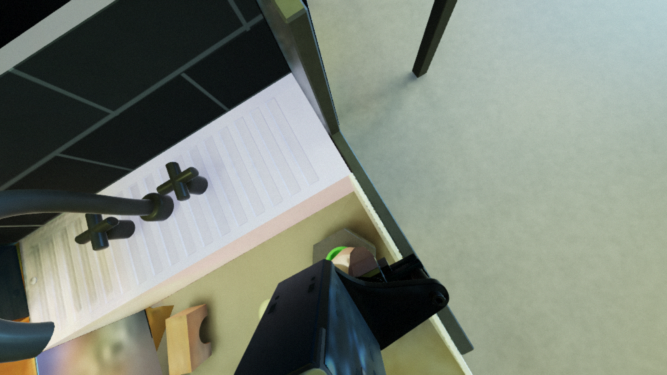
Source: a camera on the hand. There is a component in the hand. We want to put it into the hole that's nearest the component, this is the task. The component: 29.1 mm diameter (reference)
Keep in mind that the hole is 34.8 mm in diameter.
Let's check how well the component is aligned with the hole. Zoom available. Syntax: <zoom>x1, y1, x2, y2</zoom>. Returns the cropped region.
<zoom>310, 210, 410, 310</zoom>
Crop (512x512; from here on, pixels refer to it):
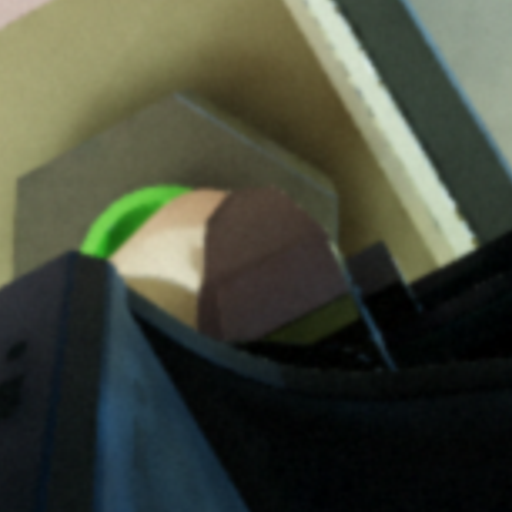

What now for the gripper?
Shift the component 8.4 mm left and 5.5 mm down in the image. Then push it straight in.

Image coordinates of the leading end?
[208, 262]

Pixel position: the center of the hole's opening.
[170, 285]

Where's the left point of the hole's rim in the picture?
[89, 282]

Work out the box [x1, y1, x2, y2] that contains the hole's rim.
[89, 200, 253, 374]

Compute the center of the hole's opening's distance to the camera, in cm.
22.6 cm

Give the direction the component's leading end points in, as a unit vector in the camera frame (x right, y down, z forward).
[0.18, 0.18, 0.97]

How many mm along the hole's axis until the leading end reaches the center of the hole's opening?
Hard to tell from nearly end-on: probably 0 to 16 mm. A look from the side would help.

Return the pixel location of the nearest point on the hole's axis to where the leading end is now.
[168, 289]

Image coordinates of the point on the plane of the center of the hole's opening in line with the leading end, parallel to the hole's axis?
[209, 259]
